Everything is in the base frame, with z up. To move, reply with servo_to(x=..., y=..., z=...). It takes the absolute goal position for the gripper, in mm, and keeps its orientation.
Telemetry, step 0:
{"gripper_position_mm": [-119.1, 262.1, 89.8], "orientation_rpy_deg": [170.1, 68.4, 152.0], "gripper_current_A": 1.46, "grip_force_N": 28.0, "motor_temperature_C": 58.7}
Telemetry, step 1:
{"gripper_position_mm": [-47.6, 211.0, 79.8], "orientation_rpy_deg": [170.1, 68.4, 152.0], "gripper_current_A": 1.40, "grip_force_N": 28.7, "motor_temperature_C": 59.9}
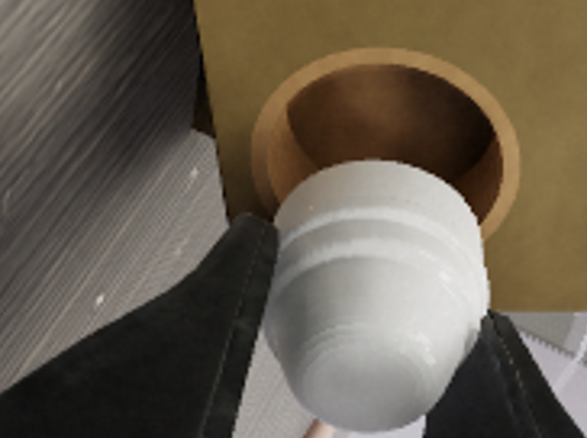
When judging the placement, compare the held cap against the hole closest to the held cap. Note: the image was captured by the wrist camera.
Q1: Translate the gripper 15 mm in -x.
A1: servo_to(x=-62.6, y=211.0, z=79.8)
